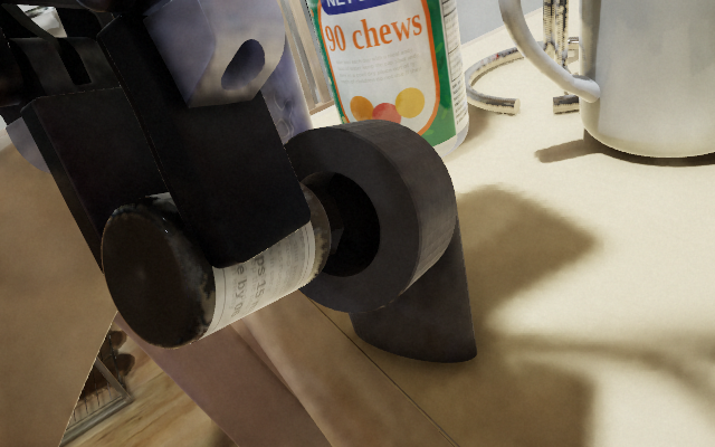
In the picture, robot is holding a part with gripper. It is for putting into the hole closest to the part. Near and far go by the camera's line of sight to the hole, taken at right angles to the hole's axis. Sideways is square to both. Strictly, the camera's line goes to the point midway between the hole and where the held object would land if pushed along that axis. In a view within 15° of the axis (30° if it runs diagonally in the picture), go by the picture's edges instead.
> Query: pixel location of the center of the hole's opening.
(331, 225)
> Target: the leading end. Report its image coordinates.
(312, 222)
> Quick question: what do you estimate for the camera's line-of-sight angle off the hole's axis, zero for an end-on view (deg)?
38.1 deg
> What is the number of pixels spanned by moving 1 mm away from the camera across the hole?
3.1
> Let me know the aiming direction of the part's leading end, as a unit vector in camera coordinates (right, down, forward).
[0.53, -0.20, 0.83]
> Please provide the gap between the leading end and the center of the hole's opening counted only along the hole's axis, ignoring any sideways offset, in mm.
3.8 mm
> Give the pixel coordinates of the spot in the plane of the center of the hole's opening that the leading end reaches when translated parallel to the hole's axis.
(321, 218)
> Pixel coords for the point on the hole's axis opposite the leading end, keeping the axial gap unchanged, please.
(323, 229)
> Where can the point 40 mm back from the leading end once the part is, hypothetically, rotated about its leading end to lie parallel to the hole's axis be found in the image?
(178, 283)
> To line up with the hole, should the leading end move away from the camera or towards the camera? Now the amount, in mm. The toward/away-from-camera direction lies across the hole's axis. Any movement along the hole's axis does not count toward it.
Towards, 2.2 mm
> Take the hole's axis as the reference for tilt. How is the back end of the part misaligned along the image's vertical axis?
Tilted up
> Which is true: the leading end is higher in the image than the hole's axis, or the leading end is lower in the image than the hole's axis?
Higher
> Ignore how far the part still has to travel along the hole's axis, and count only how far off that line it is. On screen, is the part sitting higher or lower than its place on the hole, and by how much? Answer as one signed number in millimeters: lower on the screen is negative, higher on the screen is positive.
+2.7 mm
